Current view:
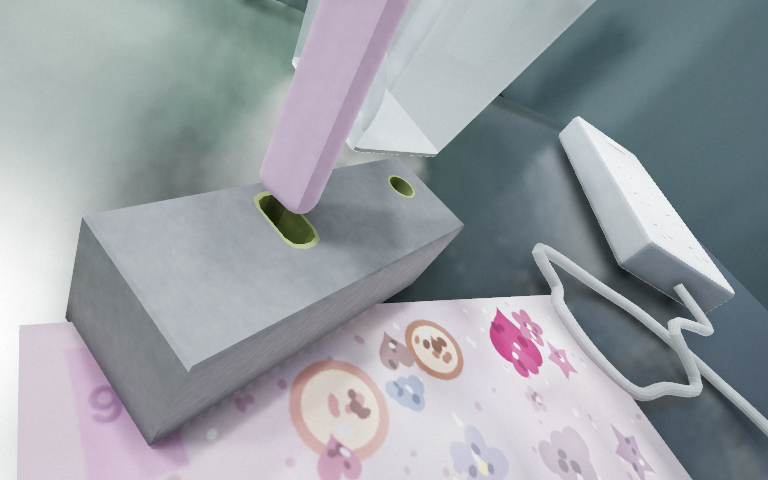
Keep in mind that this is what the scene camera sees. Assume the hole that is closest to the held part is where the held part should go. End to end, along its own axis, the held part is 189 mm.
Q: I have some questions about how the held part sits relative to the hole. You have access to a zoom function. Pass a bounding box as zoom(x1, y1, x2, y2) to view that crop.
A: zoom(90, 0, 440, 350)
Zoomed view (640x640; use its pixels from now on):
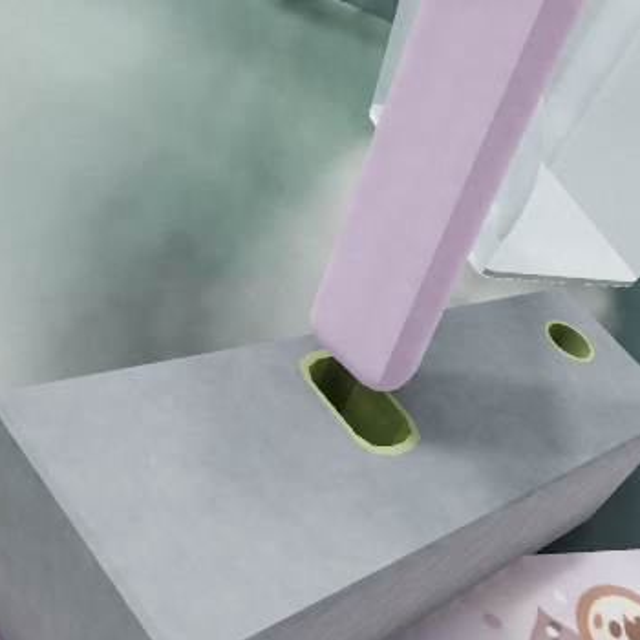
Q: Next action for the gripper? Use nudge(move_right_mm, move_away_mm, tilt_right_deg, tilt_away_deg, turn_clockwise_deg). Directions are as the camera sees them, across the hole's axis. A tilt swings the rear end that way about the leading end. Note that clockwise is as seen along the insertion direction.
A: nudge(2.8, 0.0, 6, -6, 0)
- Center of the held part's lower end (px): (355, 363)
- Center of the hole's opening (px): (360, 400)
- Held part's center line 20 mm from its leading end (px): (410, 221)
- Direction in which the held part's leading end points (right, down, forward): [-0.43, 0.74, 0.51]
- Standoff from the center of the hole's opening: 4.9 mm
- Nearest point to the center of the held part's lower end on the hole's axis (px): (375, 374)
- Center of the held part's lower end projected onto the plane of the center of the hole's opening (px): (340, 389)
